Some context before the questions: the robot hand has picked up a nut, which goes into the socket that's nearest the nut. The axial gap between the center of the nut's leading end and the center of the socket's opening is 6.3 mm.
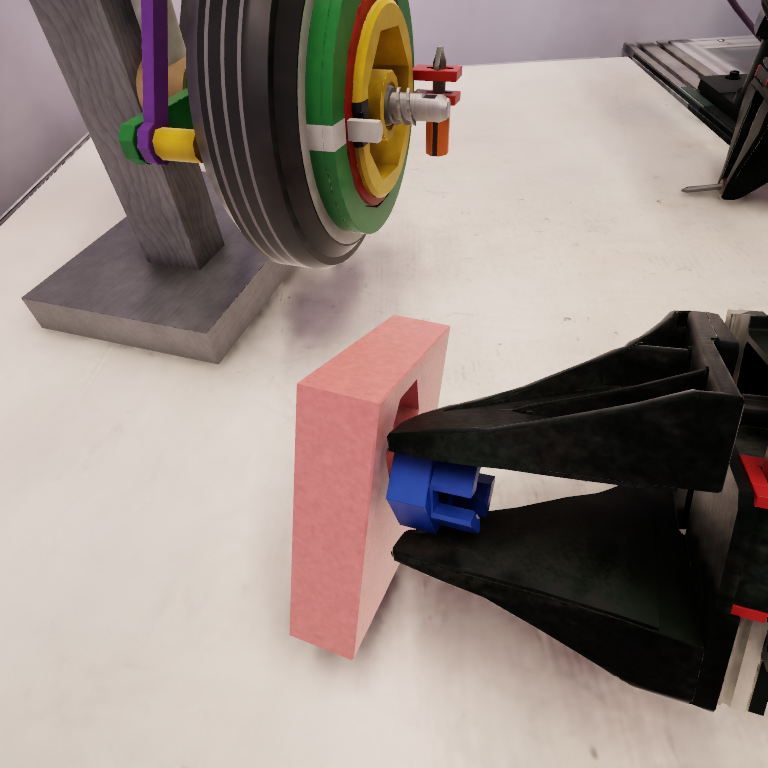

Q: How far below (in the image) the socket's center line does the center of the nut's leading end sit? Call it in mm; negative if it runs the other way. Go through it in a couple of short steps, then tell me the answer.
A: Leading end at [408, 470], socket at [403, 430]
Gap along the axis ≈ 6.3 mm
Pushed straight in, it lands at [389, 465]
Its miss has a component of 37.0 px toward the bottom of the picture
Scale that way ≈ 3.12 px/mm
Offset = 37.0 / 3.12 = 11.9 mm
So: 11.9
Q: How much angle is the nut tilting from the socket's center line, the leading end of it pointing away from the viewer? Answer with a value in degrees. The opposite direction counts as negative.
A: 10
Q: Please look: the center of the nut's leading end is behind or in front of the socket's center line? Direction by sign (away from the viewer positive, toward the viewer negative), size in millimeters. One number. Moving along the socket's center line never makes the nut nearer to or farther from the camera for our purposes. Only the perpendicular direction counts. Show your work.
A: Leading end at [408, 470], socket at [403, 430]
Gap along the axis ≈ 6.3 mm
Pushed straight in, it lands at [389, 465]
Its miss has a component of 4.7 px toward the viewer
Scale that way ≈ 0.7 px/mm
Offset = 4.7 / 0.7 = 6.7 mm
So: -6.7
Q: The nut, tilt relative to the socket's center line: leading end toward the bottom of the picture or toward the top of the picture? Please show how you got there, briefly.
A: Leading end at [408, 470]
20 mm back along its center line: [471, 483]
If it were straight, that would be at [471, 488]
The difference has a component of 5.0 px toward the top of the picture
At about 3.39 px/mm, that's 5.0 / 3.39 = 1.5 mm
Its back end leans asin(1.5 / 20) = 4° that way, so its leading end points toward the bottom of the picture
So: down
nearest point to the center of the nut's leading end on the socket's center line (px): [422, 435]
